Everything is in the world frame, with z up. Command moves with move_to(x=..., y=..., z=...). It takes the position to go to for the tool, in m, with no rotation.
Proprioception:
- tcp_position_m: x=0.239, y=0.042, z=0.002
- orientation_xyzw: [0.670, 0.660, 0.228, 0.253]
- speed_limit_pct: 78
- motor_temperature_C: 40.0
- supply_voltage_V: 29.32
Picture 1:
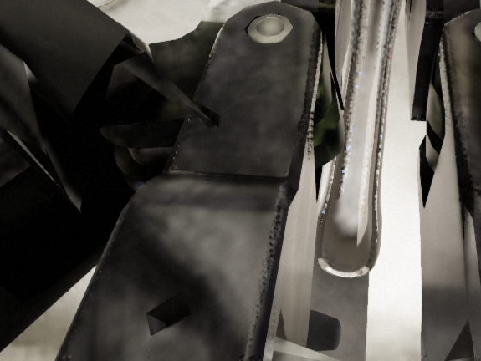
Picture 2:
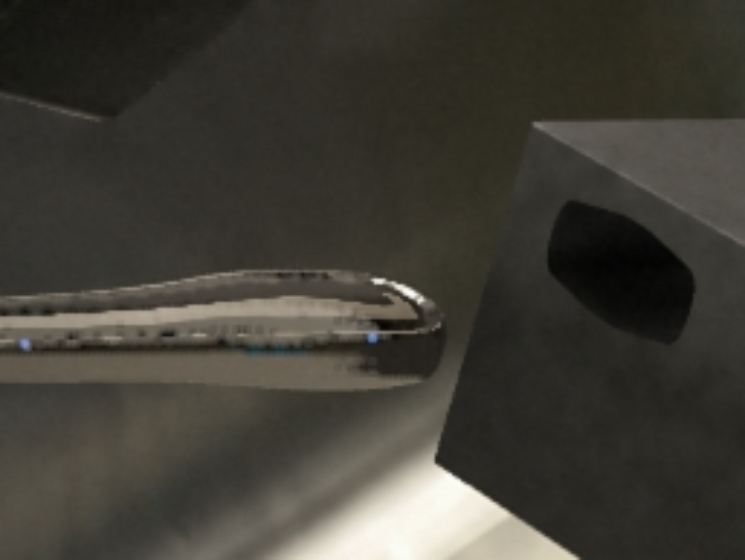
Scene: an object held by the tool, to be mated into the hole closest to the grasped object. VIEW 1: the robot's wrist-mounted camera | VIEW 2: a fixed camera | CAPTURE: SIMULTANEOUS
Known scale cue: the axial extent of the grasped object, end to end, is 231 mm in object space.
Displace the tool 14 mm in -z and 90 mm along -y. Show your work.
Now at x=0.239, y=0.042, z=0.002
Move by x=0.000, y=-0.090, z=-0.014
x: 0.239 + 0.000 = 0.239
y: 0.042 - 0.090 = -0.048
z: 0.002 - 0.014 = -0.012
Answer: move_to(x=0.239, y=-0.048, z=-0.012)
